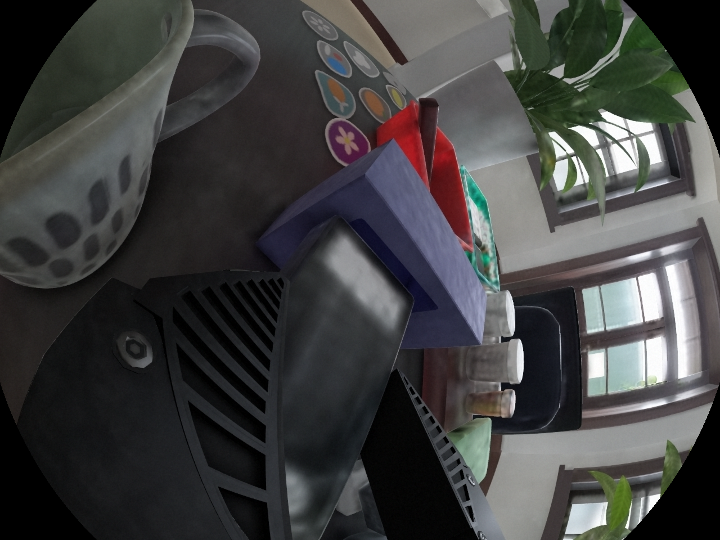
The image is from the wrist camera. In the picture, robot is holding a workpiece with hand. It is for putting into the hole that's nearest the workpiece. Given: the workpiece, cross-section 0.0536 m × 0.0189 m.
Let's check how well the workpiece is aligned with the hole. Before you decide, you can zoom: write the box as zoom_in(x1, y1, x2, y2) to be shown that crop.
zoom_in(100, 100, 540, 540)
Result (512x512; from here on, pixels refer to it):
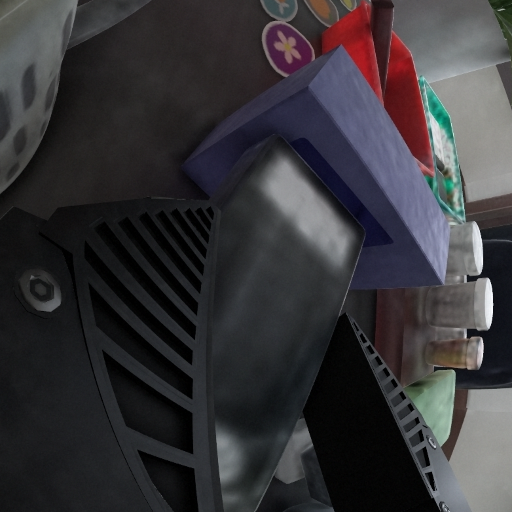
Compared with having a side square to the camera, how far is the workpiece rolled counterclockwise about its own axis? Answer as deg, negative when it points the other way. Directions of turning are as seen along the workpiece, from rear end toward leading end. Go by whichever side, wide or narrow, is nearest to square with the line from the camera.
-34
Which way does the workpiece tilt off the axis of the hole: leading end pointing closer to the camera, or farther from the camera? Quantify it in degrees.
Farther, 1°
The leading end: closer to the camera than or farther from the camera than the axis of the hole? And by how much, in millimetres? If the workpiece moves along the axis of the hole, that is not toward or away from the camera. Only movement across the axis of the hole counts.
Closer, 3.6 mm
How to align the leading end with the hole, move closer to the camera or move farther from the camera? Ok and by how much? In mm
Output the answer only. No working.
Farther, 3.6 mm
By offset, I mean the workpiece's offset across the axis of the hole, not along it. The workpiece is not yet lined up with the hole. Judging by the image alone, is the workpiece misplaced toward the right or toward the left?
Toward the left
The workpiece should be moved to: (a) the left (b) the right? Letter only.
b
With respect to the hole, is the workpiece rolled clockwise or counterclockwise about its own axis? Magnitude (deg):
Counterclockwise, 1°
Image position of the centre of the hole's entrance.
[333, 202]
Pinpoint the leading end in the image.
[311, 190]
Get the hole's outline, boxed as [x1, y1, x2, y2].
[265, 139, 390, 248]
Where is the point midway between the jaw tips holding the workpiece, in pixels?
[257, 291]
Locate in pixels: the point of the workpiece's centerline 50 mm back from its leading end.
[251, 311]
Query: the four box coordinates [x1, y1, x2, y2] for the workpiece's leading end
[251, 133, 362, 234]
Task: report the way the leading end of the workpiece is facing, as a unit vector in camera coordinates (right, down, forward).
[0.36, -0.71, 0.60]
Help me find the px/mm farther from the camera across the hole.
1.6
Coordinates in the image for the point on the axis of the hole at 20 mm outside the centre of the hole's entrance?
[315, 244]
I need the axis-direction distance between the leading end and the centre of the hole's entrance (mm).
1.8 mm
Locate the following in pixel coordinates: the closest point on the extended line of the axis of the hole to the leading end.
[331, 205]
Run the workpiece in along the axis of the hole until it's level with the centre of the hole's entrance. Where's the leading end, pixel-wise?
[312, 186]
